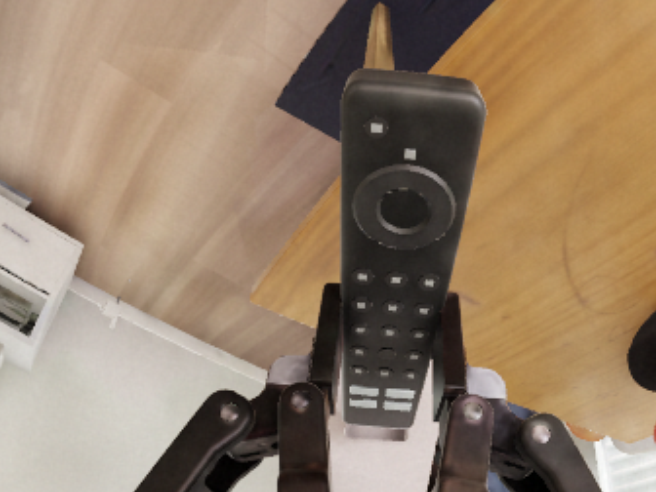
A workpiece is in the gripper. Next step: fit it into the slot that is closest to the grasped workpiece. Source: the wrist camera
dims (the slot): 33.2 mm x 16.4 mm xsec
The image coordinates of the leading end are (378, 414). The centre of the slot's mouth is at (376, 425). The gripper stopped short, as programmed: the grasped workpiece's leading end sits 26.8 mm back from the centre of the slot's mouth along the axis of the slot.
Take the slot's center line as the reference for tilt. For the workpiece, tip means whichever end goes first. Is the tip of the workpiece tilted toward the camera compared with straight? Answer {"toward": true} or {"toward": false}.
{"toward": true}
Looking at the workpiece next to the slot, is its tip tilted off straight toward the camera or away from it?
Its tip is tilted off toward the camera.
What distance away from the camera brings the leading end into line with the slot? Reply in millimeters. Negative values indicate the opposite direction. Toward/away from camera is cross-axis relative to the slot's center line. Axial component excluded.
5
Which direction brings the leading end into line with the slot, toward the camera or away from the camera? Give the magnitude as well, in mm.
Away, 5 mm
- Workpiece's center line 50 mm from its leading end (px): (386, 350)
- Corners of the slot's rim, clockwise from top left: (346, 408), (408, 412), (408, 441), (343, 437)
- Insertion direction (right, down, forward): [-0.04, 0.59, 0.80]
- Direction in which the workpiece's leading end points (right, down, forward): [-0.04, 0.69, 0.72]
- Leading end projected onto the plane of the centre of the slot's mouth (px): (375, 433)
